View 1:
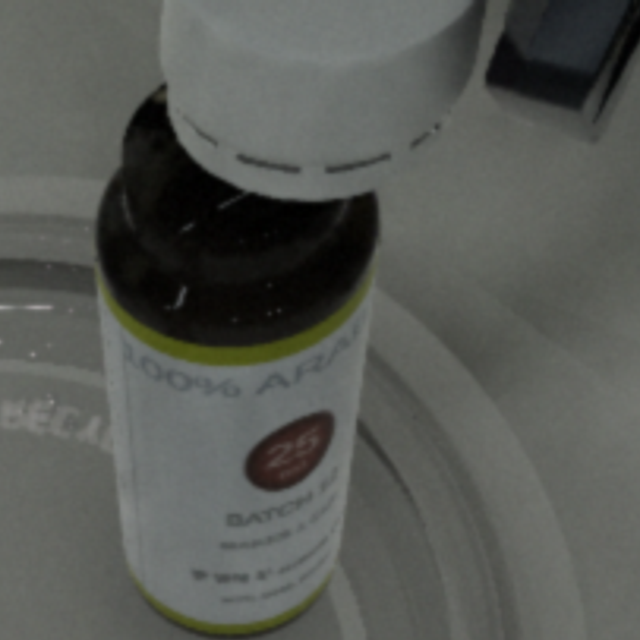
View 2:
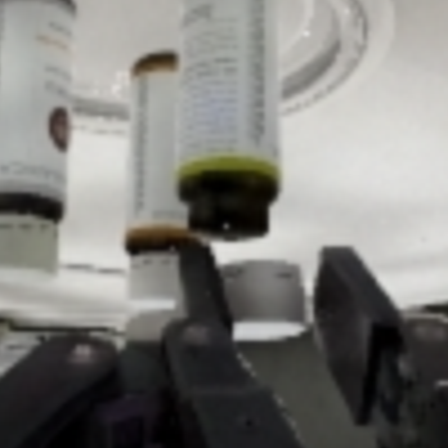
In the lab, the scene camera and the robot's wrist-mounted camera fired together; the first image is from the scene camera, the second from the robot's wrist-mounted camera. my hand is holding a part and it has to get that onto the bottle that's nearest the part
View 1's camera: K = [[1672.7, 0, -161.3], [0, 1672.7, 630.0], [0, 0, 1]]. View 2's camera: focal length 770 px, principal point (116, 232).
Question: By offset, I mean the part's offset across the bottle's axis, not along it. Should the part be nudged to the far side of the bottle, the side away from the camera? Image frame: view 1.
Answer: Yes

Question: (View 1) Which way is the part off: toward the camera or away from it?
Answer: Toward the camera, 3 mm.

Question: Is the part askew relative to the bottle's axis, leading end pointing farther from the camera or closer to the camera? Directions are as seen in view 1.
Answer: Closer

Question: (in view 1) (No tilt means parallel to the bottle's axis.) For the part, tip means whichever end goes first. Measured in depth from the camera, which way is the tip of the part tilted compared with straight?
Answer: Toward the camera

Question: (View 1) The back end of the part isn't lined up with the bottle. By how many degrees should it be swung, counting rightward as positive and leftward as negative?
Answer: -3°

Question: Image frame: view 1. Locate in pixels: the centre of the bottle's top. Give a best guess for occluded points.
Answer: (235, 144)

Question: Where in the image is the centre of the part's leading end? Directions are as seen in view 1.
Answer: (308, 96)

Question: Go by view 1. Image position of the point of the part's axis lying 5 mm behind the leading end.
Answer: (315, 44)

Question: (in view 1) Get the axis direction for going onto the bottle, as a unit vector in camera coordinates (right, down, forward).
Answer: [0.20, 0.44, 0.88]

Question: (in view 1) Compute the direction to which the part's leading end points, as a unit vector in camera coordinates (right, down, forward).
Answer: [0.14, 0.47, 0.87]

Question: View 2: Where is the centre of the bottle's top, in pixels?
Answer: (227, 231)

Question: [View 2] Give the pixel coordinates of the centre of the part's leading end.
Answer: (254, 272)

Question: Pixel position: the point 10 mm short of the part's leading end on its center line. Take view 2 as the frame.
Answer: (256, 315)

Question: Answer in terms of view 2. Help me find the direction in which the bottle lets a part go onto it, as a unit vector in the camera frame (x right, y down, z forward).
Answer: [0.04, -0.97, 0.25]

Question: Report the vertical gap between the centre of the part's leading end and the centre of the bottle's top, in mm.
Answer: 9

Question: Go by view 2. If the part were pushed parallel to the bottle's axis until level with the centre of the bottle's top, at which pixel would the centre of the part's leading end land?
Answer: (254, 233)

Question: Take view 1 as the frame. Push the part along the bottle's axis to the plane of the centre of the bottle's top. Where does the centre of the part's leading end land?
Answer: (302, 177)
